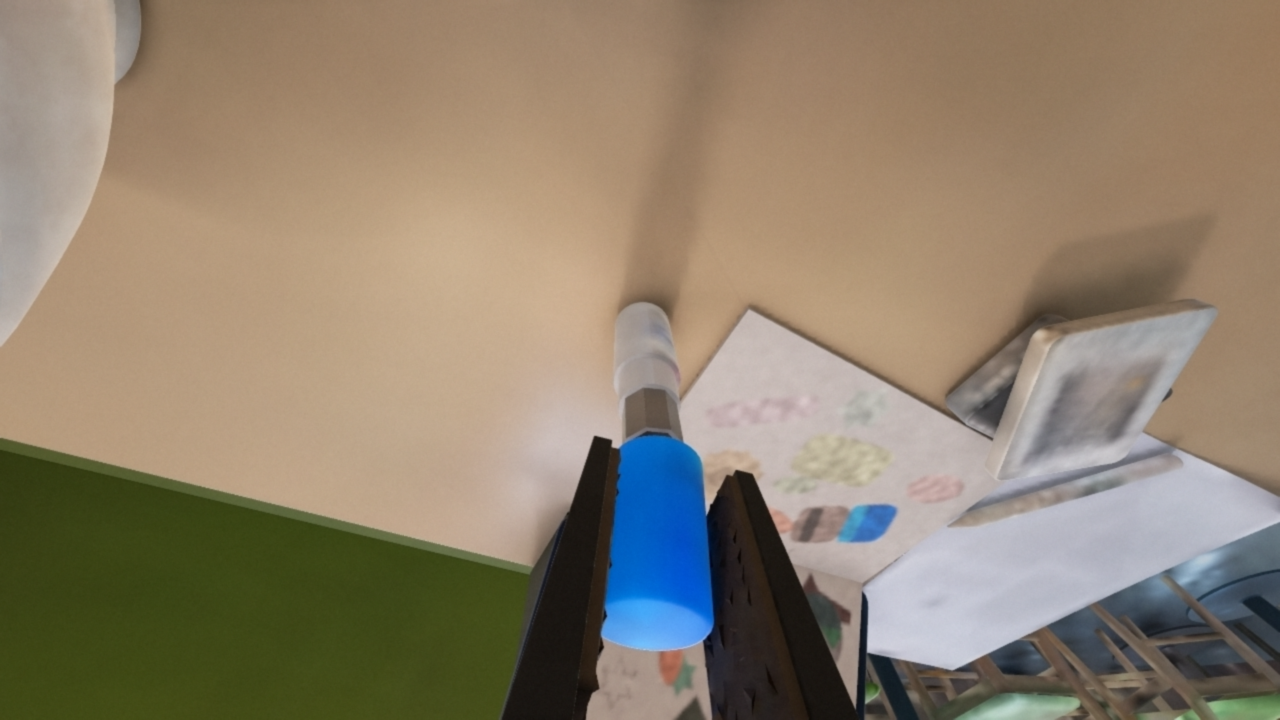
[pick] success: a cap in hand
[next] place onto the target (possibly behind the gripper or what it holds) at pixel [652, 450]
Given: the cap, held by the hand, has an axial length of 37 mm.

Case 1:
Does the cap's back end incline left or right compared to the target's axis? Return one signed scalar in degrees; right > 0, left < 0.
-6
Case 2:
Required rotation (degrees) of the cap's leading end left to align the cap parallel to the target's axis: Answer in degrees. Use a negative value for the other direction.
+6
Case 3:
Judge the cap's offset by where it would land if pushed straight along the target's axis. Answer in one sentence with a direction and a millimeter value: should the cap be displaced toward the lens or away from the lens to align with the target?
It should be displaced 7.3 mm away from the lens.
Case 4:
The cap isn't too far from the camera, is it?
No, it isn't.
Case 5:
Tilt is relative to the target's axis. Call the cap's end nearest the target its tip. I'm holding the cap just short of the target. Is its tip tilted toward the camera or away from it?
Toward the camera.
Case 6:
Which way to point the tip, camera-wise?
Away from the camera.
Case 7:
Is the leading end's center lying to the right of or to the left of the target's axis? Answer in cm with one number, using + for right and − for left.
+0.05
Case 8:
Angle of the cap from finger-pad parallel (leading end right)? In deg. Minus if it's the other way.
0
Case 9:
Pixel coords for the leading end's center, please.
(656, 467)
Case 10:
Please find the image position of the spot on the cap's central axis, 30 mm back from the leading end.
(650, 586)
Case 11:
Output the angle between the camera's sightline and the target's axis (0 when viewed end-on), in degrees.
46 deg
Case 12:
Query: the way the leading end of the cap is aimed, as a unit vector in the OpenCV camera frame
[0.07, -0.57, 0.82]
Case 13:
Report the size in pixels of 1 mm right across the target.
3.3
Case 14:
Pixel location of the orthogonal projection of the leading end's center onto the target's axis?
(656, 486)
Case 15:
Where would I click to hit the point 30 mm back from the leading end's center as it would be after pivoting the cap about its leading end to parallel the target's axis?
(667, 583)
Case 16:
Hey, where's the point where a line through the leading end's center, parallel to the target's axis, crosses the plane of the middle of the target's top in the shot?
(653, 432)
